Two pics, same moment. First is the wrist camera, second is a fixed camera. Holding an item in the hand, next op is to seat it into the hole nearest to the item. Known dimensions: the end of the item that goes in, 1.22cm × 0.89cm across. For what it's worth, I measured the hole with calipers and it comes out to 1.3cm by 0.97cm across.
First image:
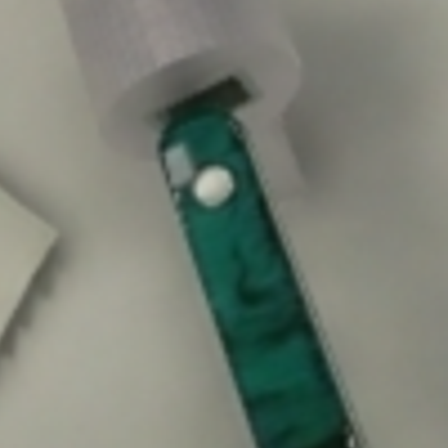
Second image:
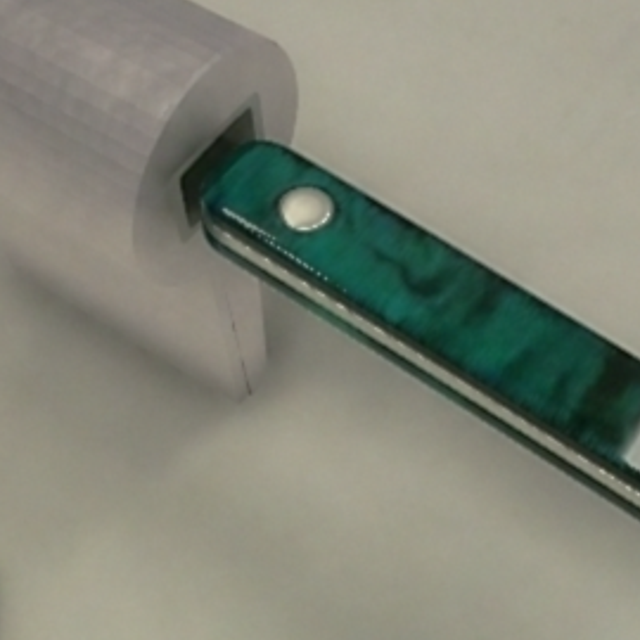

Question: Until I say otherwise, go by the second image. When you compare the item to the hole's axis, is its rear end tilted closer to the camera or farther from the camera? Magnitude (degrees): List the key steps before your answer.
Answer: If it were straight, the item would be seen about 63° from end-on
It's seen about 66° from end-on
Its rear end leans 66 - 63 = 3° farther from the camera, so its leading end points closer to the camera
So: Farther, 3 degrees
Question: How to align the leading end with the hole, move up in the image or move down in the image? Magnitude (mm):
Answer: Up, 1.2 mm
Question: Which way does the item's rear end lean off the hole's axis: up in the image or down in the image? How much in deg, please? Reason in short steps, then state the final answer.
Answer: Leading end at (218, 179)
30 mm back along its center line: (443, 320)
If it were straight, that would be at (448, 302)
The difference has a component of 18.1 px down in the image
At about 9.62 px/mm, that's 18.1 / 9.62 = 1.9 mm
Its rear end leans asin(1.9 / 30) = 4° that way, so its leading end points up in the image
So: Down, 4 degrees
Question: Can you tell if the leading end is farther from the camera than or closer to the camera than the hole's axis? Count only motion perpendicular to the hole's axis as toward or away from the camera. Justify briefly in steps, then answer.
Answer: The second image: leading end at (218, 179), hole at (220, 168)
The first image: leading end at (195, 117), hole at (204, 106)
Let g be the gap along the axis, d the offset away from the second image's camera, and s the offset downward in the second image
s ≈ 1.2 mm
In the second image it looks 0.4 mm out along the axis: 0.89 g + 0.46 d = 0.4
In the first image it looks -1.8 mm across the axis (right is positive): 0.68 d - 0.73 s = -1.8
Solving: g = 1.2 mm, d = -1.4 mm
So: Closer
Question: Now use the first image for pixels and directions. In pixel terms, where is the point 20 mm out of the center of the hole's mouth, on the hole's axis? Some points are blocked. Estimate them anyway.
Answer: (250, 229)
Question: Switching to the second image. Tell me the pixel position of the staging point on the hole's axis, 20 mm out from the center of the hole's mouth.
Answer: (368, 246)
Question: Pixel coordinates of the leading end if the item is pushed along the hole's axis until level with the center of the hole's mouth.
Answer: (210, 175)
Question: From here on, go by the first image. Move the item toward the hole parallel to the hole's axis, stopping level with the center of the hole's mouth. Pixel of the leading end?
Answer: (192, 110)
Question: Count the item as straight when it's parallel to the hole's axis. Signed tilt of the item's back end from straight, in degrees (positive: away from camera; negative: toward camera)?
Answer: +5°
